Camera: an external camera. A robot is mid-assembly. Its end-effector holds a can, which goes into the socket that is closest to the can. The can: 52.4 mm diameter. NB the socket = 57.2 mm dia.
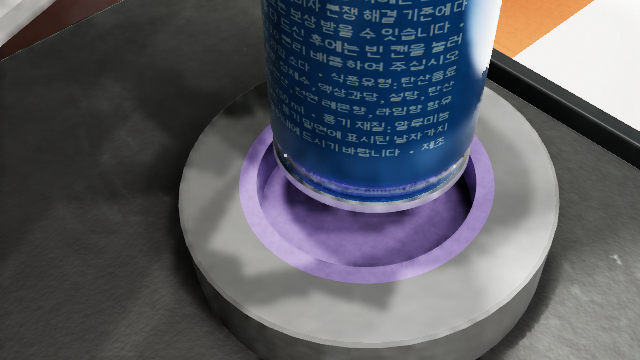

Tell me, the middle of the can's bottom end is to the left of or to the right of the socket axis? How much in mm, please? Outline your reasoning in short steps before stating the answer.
Leading end at x=370, y=141, socket at x=365, y=175
Gap along the axis ≈ 3.6 mm
Pushed straight in, it lands at x=370, y=151
Its miss has a component of 5.7 px right
Scale that way ≈ 3.77 px/mm
Offset = 5.7 / 3.77 = 1.5 mm
=> Right, 1.5 mm
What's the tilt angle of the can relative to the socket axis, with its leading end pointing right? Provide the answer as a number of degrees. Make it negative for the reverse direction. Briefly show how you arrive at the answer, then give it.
Leading end at x=370, y=141
30 mm back along its center line: x=376, y=46
If it were straight, that would be at x=370, y=52
The difference has a component of 6.2 px right
At about 4.29 px/mm, that's 6.2 / 4.29 = 1.4 mm
Its top leans asin(1.4 / 30) = 3° that way, so its leading end points left
=> -3
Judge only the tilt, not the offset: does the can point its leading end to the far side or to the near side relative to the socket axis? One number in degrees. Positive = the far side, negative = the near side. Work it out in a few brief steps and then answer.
If it were straight, the can would be seen about 44° from end-on
It's seen about 48° from end-on
Its top leans 48 - 44 = 4° to the far side, so its leading end points to the near side
=> -4
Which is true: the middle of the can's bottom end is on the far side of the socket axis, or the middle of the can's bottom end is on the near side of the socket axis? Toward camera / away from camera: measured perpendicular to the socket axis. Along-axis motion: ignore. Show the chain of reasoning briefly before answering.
Leading end at x=370, y=141, socket at x=365, y=175
Gap along the axis ≈ 3.6 mm
Pushed straight in, it lands at x=370, y=151
Its miss has a component of 24.0 px to the far side
Scale that way ≈ 2.8 px/mm
Offset = 24.0 / 2.8 = 8.6 mm
=> Far side
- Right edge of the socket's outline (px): x=475, y=174
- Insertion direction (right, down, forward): [0.06, 0.65, 0.76]
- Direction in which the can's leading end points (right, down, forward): [0.01, 0.70, 0.71]
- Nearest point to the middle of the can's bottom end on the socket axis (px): x=365, y=165
